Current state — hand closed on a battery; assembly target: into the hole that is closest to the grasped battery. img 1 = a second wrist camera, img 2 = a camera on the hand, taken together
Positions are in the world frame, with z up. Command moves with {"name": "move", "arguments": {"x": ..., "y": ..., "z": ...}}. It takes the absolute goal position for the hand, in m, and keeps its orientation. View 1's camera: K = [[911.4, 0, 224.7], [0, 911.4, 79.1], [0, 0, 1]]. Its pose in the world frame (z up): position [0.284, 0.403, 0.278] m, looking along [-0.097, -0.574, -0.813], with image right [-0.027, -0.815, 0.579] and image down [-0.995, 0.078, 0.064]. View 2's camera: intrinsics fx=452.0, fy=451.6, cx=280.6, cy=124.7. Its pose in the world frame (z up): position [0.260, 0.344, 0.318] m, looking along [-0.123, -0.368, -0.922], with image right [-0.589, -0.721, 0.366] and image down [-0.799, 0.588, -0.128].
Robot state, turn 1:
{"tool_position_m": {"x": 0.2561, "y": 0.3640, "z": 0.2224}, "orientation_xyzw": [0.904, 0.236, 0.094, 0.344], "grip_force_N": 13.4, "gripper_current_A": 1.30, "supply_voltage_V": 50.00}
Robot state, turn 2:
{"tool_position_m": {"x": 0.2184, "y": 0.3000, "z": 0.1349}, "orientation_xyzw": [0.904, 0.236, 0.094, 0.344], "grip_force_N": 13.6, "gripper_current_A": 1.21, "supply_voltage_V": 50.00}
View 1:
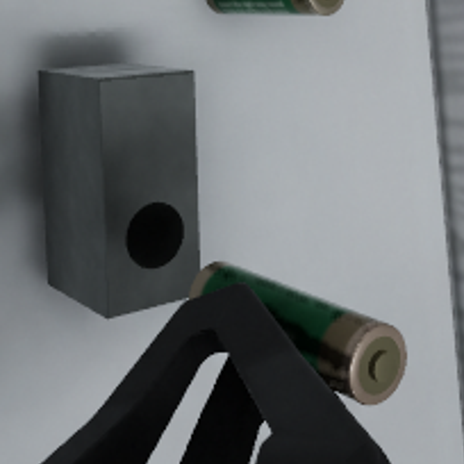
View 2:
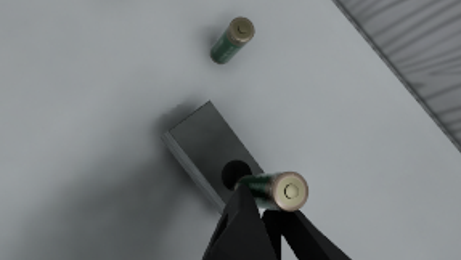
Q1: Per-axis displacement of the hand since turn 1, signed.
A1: {"x": -0.0377, "y": -0.0640, "z": -0.0875}

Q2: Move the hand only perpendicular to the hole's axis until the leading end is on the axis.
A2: {"name": "move", "arguments": {"x": 0.2210, "y": 0.2906, "z": 0.1349}}

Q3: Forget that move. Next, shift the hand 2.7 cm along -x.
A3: {"name": "move", "arguments": {"x": 0.1914, "y": 0.3000, "z": 0.1349}}

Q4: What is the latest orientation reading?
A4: [0.904, 0.236, 0.094, 0.344]
